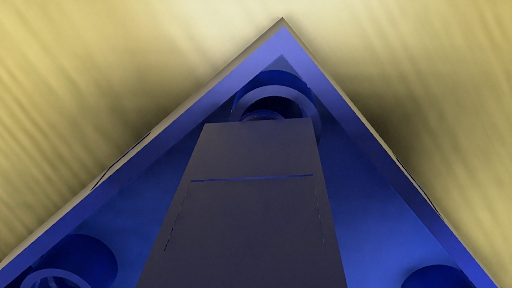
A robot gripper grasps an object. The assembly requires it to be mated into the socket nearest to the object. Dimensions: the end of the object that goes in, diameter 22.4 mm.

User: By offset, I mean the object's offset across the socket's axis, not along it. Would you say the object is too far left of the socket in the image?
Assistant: Yes
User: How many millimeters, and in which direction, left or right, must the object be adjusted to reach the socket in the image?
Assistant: 3.7 mm, right
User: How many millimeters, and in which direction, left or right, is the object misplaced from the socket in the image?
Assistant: 3.7 mm, left
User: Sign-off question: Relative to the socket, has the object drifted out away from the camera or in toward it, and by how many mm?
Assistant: Out away from the camera, 2.1 mm
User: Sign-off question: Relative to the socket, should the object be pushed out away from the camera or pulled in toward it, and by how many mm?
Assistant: In toward the camera, 2.1 mm
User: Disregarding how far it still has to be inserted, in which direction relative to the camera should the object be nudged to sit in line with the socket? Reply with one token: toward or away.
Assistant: toward
